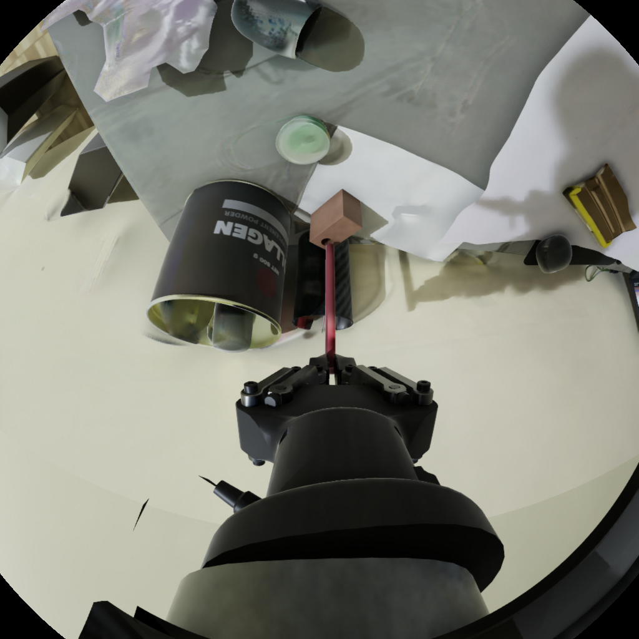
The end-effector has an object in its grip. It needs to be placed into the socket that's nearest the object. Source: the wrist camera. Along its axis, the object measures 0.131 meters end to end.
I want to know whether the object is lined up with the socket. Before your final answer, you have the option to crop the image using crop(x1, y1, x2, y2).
crop(280, 200, 380, 300)
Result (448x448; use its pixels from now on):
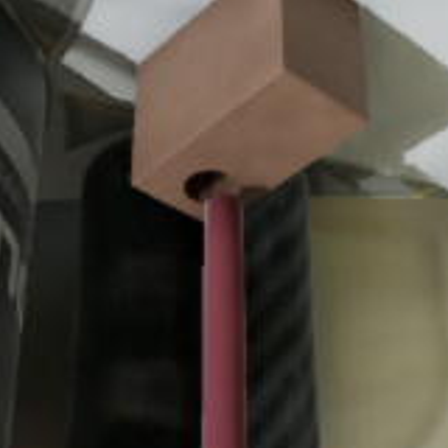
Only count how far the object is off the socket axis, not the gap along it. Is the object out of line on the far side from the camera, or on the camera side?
On the camera side, 3.1 mm.
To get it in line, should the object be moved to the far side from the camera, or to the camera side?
To the far side from the camera, 3.1 mm.
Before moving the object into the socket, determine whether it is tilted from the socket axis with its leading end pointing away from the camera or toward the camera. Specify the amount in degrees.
away, 1°
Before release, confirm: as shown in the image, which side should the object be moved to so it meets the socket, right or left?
Left
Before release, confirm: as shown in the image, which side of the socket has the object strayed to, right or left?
Right
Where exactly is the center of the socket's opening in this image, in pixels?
(211, 188)
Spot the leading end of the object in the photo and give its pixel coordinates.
(223, 202)
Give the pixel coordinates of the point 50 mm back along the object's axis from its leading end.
(224, 391)
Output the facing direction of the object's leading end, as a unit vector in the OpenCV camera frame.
[0.01, -0.91, 0.41]
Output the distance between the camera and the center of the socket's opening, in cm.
29.6 cm
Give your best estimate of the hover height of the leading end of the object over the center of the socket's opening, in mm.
6.7 mm
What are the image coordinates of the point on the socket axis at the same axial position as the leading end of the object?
(211, 210)
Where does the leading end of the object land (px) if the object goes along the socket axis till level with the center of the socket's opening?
(223, 179)
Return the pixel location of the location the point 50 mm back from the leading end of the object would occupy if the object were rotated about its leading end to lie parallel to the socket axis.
(222, 393)
